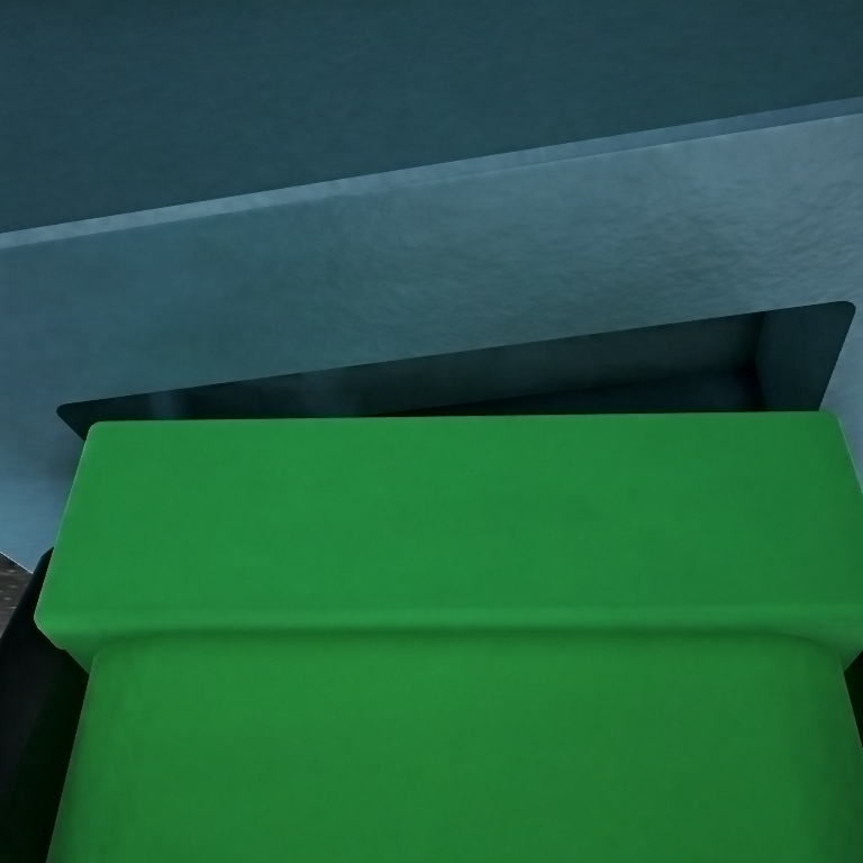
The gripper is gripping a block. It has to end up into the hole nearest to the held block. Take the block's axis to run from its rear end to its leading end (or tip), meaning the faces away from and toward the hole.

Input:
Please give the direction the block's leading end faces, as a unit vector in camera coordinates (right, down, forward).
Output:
[0.01, -0.82, 0.58]
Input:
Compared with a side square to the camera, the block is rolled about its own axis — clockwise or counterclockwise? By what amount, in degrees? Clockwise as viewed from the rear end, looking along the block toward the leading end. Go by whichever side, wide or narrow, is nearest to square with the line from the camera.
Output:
counterclockwise, 1°
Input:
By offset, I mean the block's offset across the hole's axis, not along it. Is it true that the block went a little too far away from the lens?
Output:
Yes
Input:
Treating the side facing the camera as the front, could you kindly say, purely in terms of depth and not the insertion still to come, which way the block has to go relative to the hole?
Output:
Toward the front
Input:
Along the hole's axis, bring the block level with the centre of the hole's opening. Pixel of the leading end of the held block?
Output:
[457, 465]
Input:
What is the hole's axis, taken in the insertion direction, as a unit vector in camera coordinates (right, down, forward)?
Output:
[-0.04, -0.86, 0.50]
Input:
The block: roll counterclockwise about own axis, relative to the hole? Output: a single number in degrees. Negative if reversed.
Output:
-8
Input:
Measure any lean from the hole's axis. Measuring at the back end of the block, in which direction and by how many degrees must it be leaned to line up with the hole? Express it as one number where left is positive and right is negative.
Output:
-3°
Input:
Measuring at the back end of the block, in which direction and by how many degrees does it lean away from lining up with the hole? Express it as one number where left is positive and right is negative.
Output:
+3°
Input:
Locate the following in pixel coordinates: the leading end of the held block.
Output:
[460, 509]
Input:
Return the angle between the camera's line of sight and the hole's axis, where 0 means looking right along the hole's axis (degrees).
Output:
61°
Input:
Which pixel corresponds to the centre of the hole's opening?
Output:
[462, 455]
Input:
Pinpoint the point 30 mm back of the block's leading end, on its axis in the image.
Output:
[463, 841]
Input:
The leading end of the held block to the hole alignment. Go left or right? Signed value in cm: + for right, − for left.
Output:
0.05
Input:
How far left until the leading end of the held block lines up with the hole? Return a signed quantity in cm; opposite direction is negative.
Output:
-0.05
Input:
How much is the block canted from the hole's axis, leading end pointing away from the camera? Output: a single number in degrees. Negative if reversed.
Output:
5
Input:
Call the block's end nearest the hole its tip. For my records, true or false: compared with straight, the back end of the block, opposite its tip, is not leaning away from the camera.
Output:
True
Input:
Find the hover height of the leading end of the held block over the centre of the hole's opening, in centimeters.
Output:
0.49 cm
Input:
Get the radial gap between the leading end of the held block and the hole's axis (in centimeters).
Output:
0.20 cm
